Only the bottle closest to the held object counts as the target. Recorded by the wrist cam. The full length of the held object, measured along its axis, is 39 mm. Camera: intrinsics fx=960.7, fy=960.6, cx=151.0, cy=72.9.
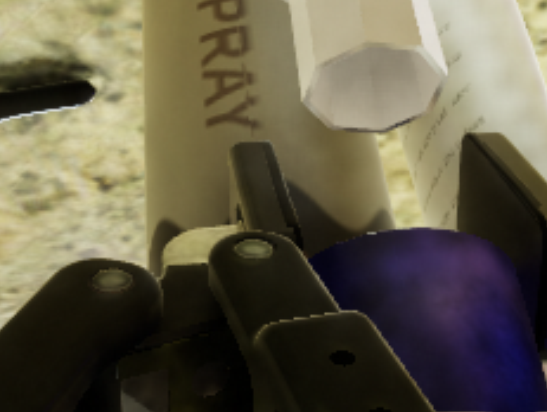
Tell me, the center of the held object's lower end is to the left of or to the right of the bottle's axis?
left
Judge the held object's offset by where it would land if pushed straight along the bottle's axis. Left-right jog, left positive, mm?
-3 mm
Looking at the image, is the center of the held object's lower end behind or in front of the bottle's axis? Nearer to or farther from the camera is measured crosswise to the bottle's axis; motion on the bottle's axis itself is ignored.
behind
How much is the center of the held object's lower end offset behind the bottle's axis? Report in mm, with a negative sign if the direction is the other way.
+13
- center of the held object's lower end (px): (396, 290)
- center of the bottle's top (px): (374, 90)
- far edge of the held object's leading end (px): (407, 342)
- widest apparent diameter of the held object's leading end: 235 px
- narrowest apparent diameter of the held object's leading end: 115 px
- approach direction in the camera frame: [0.01, -0.74, 0.67]
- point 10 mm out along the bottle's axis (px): (383, 138)
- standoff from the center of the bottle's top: 30 mm
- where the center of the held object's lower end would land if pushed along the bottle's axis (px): (368, 139)
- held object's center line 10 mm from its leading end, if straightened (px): (407, 350)
